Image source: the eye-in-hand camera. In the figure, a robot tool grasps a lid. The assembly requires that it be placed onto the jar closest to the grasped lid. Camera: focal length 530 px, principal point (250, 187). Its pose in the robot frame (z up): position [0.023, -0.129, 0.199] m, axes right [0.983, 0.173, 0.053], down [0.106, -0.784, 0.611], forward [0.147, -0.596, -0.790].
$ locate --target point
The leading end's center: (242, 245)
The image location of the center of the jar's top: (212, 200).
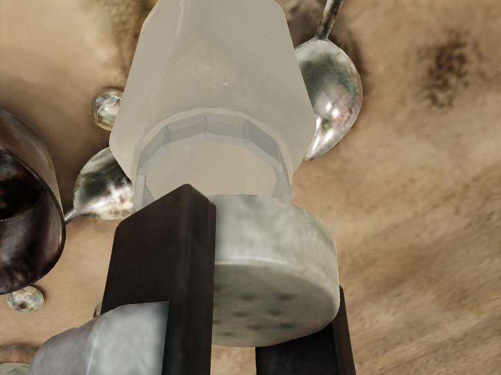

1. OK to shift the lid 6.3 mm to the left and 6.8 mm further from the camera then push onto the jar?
Not yet. That move goes the wrong way. Tilt the lid's tail end 5° to the right and 15° nearer to the camera, pivoting on its leading end. Move the lid 6.3 mm to the left and 6.8 mm nearer to the camera. Then push it straight on.

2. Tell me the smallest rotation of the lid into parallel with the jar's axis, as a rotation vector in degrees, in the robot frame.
[-16, 2, 0]

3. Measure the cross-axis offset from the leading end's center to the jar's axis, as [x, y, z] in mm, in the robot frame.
[-7.3, 5.7, 0.0]

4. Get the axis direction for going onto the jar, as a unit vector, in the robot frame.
[0.00, 0.00, -1.00]
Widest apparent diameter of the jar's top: 157 px
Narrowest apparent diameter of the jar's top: 122 px
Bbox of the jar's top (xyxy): [132, 133, 289, 255]
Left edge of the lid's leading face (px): (149, 241)
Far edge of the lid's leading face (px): (243, 287)
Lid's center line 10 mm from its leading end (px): (240, 286)
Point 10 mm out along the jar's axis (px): (212, 230)
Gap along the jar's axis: 7.6 mm
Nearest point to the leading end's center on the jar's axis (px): (212, 223)
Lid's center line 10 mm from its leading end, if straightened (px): (244, 279)
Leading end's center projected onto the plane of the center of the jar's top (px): (240, 222)
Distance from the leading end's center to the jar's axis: 9.3 mm
